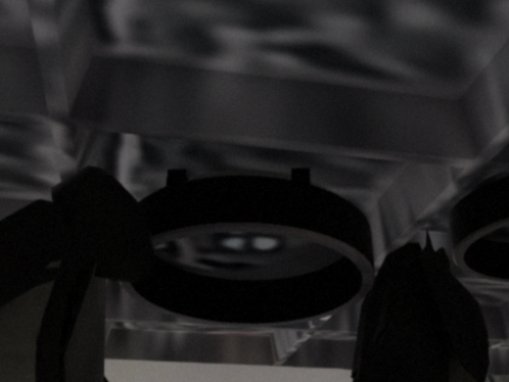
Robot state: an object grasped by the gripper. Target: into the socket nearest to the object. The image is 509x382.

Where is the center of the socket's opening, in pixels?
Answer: (251, 214)
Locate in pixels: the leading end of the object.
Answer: (248, 226)
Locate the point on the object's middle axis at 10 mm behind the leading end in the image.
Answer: (246, 274)
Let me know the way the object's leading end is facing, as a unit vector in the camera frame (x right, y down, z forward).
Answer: [0.00, -0.83, 0.56]
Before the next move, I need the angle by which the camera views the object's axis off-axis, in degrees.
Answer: 63 degrees
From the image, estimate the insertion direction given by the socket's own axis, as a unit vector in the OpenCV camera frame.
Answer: [0.00, -0.87, 0.49]
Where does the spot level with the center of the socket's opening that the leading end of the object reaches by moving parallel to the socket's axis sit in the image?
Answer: (248, 209)
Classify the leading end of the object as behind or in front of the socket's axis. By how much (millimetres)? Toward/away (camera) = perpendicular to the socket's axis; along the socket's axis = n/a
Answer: In front, 2.7 mm
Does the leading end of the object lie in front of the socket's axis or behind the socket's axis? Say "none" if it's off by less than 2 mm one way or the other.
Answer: In front
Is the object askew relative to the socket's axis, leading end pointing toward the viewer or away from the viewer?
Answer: Away
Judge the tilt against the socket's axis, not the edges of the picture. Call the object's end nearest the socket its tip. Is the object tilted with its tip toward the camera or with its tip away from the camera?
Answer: It's tilted 5° with its tip away from the camera.
